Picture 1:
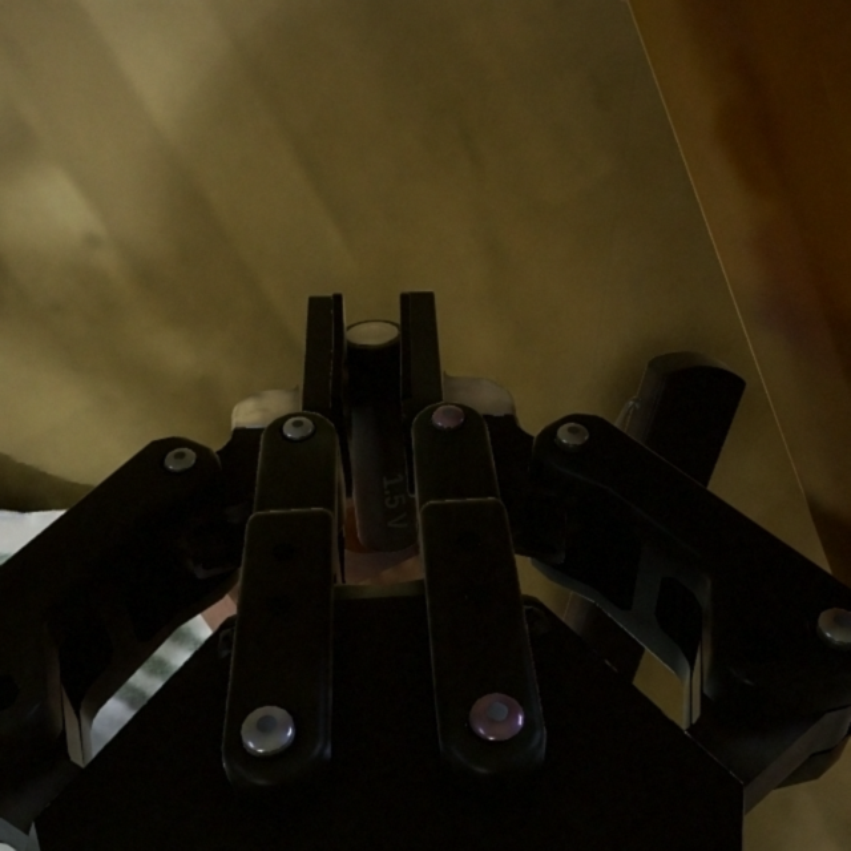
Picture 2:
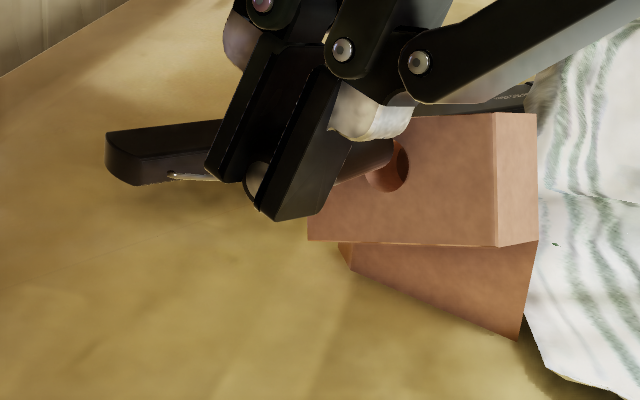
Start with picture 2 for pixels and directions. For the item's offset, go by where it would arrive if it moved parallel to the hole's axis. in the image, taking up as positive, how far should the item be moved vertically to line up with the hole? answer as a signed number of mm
-6.4 mm
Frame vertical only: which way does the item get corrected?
Toward the bottom
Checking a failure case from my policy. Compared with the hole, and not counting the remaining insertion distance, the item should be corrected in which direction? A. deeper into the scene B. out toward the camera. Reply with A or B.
B
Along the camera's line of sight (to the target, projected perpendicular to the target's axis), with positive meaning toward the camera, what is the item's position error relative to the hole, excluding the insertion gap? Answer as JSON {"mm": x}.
{"mm": -2.5}
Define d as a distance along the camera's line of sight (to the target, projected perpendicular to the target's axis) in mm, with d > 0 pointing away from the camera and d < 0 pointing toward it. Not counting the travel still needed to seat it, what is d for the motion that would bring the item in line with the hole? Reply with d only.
-2.5
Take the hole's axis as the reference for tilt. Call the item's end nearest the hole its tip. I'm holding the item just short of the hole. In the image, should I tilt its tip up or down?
Down
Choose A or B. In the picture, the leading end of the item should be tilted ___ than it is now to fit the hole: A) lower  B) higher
A
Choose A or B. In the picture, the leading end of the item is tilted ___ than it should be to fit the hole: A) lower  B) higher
B
